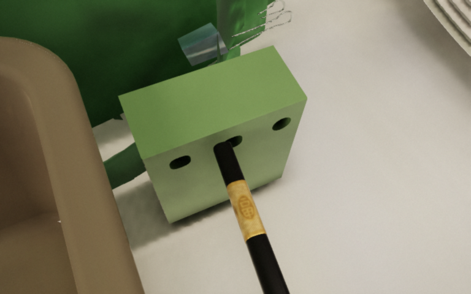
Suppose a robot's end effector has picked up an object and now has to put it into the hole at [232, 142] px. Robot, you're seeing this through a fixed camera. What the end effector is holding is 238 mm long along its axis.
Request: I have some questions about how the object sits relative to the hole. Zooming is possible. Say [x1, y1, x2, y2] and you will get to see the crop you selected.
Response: [140, 80, 270, 210]
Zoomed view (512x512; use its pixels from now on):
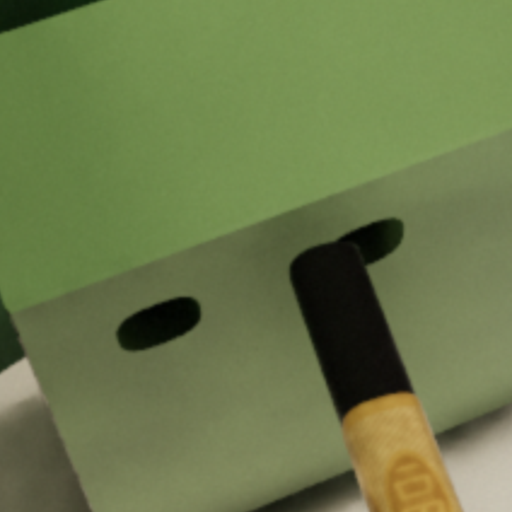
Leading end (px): (322, 260)
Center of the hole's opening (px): (365, 246)
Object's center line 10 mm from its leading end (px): (355, 348)
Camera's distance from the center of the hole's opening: 14.8 cm
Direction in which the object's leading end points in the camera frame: [-0.31, -0.77, 0.56]
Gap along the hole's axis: 4.1 mm
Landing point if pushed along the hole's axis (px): (305, 224)
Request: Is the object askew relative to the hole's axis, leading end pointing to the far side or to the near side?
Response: Far side
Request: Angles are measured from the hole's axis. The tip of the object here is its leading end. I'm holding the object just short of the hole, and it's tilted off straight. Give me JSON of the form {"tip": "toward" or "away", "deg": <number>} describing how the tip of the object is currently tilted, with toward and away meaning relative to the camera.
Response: {"tip": "away", "deg": 9}
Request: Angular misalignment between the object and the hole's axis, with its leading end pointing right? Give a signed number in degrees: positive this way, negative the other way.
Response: 5
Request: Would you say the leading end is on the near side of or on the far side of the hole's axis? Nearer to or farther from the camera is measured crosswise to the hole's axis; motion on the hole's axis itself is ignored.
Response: Near side
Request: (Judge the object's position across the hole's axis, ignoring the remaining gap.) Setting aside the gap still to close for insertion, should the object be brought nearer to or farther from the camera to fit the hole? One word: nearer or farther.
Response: farther
